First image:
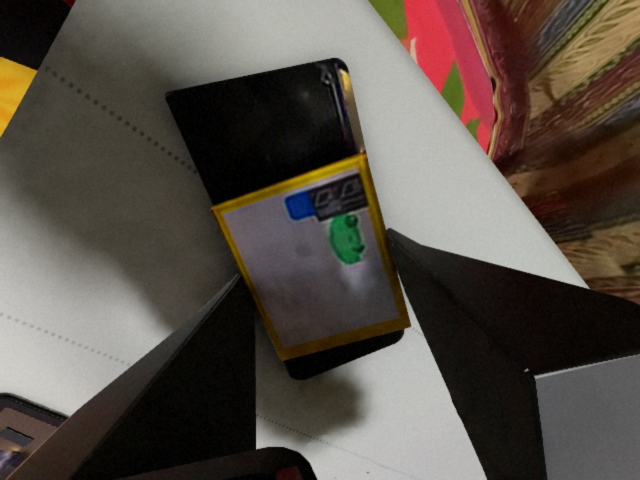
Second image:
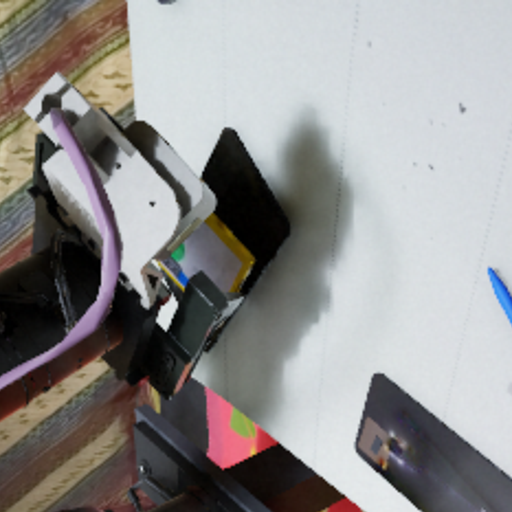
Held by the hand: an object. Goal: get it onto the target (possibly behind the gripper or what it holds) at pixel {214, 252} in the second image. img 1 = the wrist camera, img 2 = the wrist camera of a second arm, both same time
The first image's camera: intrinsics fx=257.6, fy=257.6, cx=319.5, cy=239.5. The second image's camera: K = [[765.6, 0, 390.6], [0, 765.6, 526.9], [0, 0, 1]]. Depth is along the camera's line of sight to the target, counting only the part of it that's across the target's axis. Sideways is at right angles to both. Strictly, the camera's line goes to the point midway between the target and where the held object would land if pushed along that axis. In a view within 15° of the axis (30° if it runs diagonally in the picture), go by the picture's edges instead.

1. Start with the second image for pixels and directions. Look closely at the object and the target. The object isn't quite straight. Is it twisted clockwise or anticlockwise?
anticlockwise
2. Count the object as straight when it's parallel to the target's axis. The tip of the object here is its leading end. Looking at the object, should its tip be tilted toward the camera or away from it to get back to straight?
toward
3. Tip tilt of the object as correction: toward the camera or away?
As correction, the tip should be tilted 2° toward the camera.
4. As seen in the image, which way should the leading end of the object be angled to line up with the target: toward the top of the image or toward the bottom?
bottom
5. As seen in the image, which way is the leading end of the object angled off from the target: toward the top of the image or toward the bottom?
top
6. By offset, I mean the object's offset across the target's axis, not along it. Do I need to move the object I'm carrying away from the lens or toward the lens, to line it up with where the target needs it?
I need to move it away from the lens.
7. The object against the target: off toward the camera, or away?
toward the camera
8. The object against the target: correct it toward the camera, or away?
away
